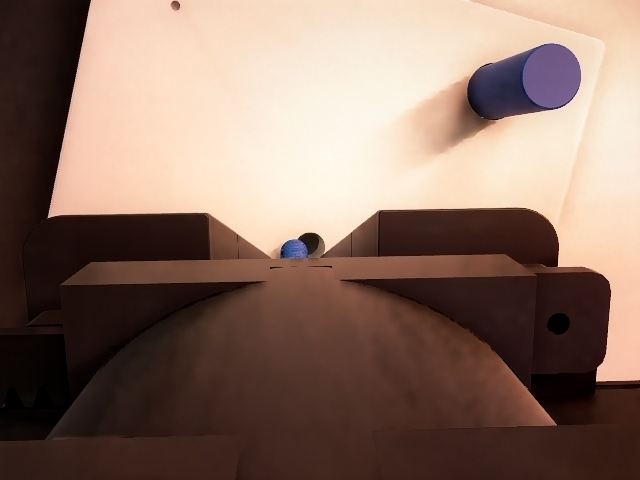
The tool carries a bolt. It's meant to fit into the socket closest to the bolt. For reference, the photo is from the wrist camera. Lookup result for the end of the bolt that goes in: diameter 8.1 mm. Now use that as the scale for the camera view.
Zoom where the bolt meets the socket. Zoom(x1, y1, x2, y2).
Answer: zoom(230, 210, 330, 310)
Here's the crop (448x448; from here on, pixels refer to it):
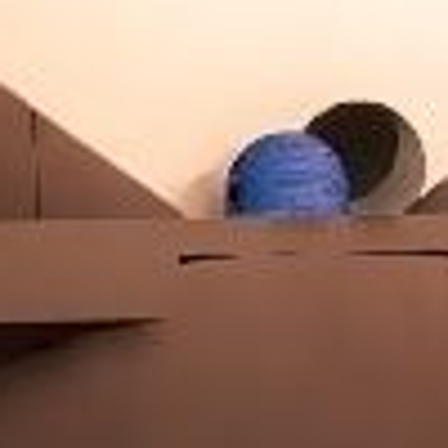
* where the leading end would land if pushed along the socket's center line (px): (284, 184)
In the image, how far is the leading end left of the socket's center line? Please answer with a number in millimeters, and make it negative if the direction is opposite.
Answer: 5
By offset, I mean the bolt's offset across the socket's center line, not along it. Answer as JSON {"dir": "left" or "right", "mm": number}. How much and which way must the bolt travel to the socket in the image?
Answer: {"dir": "right", "mm": 5}
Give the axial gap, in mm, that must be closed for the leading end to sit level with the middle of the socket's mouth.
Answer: Unclear when looking along the axis: probably 0 to 13 mm. A look from the side would settle it.
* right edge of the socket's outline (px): (425, 167)
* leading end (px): (287, 188)
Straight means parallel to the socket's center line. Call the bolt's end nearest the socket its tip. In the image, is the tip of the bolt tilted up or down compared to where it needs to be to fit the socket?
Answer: up
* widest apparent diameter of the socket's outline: 134 px
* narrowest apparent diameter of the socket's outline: 131 px
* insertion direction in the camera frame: [-0.13, -0.13, 0.98]
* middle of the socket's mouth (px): (358, 168)
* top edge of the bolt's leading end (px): (287, 130)
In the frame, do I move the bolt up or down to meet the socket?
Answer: up
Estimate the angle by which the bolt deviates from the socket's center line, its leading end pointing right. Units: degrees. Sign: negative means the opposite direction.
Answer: 3
